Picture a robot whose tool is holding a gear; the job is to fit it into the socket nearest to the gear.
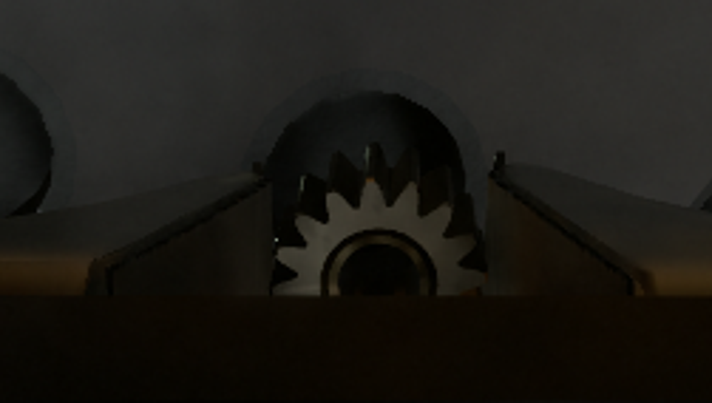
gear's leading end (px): (381, 239)
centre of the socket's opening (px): (364, 188)
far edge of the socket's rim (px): (394, 277)
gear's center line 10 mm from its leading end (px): (379, 273)
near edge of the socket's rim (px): (333, 95)
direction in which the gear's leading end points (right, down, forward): [-0.01, -0.27, 0.96]
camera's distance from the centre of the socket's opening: 16.5 cm
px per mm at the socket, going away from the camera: 9.4
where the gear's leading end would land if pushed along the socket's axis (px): (364, 188)
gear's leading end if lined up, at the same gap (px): (381, 239)
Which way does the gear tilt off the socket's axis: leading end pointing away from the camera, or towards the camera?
away
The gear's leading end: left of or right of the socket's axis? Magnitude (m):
0.0000 m
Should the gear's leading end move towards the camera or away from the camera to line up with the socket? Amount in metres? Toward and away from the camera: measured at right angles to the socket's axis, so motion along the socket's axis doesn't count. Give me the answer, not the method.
0.0000 m
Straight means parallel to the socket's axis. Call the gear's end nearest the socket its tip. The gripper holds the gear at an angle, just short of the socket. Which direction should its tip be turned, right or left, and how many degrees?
Left, 6 degrees
